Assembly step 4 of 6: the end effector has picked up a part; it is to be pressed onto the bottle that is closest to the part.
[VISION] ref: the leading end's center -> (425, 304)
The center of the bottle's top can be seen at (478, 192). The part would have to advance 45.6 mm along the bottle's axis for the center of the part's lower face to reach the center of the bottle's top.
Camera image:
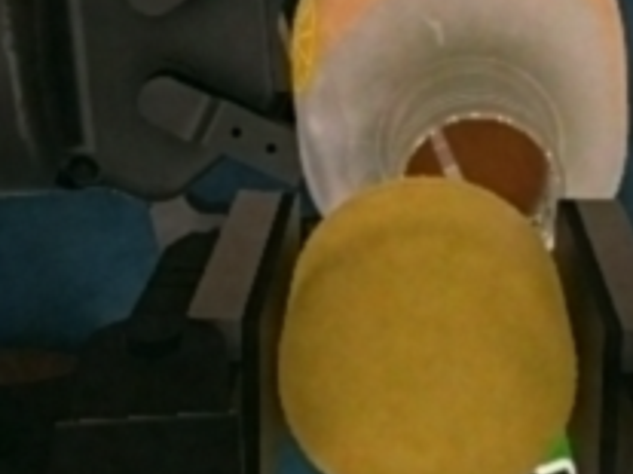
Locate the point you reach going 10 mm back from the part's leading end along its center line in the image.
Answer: (426, 343)

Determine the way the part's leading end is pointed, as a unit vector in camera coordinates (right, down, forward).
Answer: [0.04, -0.18, 0.98]

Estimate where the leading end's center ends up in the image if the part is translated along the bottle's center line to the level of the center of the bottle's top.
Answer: (415, 168)

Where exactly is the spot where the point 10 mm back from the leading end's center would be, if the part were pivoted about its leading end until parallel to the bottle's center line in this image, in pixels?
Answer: (428, 345)

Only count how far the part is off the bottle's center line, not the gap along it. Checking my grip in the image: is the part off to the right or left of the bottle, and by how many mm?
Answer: Left, 8.6 mm

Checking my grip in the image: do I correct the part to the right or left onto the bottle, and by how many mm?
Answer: Right, 8.6 mm

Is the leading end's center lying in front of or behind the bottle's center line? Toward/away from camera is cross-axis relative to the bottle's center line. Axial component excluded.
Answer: In front

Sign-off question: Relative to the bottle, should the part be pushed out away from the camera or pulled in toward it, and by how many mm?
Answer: Out away from the camera, 4.9 mm
